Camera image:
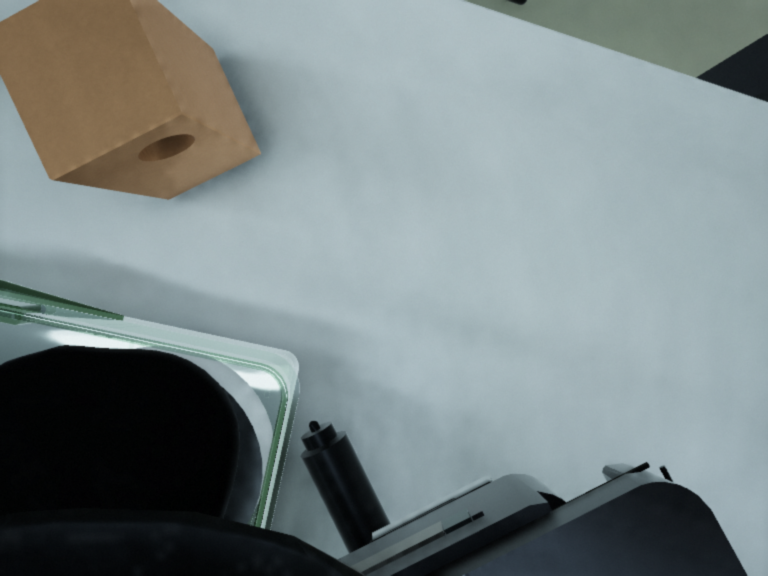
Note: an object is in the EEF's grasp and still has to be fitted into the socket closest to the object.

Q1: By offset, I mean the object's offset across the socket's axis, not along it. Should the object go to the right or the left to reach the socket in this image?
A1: The left

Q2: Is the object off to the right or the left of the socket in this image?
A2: The right

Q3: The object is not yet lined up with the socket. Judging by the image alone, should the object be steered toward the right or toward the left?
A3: Toward the left

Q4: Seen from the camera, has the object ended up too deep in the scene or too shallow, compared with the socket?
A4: Too deep

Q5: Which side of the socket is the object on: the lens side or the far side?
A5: the far side
